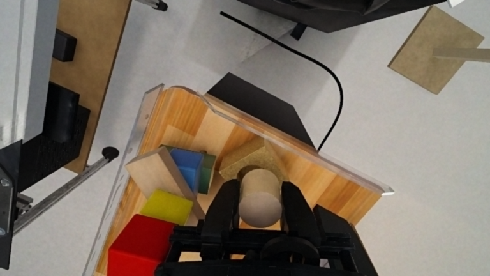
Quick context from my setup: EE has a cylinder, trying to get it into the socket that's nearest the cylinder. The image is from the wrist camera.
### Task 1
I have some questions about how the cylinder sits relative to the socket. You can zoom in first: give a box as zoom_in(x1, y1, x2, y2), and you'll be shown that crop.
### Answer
zoom_in(180, 130, 310, 260)
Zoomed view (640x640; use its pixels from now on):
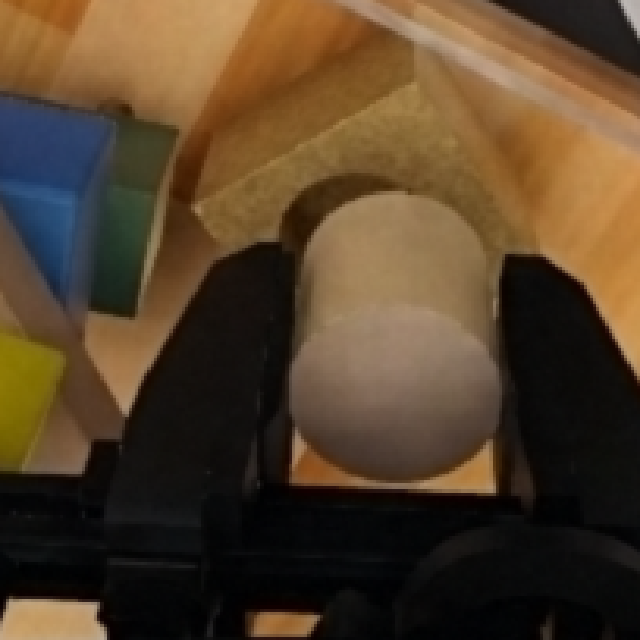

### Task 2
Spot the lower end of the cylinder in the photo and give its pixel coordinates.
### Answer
[394, 272]

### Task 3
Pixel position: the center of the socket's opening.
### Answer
[357, 243]

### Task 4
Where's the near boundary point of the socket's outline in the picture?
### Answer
[358, 172]

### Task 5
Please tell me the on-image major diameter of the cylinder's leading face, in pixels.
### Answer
185 px

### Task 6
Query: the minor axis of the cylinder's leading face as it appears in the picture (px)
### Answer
157 px

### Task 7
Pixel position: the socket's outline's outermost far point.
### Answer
[356, 311]

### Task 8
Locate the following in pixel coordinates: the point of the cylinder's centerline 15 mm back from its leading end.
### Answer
[394, 330]

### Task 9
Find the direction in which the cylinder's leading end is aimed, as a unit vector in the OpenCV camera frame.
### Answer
[0.06, -0.37, 0.93]

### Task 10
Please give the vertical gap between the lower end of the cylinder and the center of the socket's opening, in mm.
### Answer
31.2 mm

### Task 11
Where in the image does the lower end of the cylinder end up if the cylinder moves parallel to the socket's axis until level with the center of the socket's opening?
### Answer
[393, 176]

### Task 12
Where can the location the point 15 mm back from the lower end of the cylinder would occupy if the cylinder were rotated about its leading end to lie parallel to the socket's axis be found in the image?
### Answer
[395, 330]

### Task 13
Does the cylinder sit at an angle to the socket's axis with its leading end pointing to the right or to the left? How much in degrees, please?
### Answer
0 deg

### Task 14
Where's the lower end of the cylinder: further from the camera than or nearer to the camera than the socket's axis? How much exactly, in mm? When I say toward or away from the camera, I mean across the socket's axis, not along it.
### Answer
nearer, 14.1 mm

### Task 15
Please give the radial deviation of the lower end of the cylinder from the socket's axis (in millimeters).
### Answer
15.5 mm
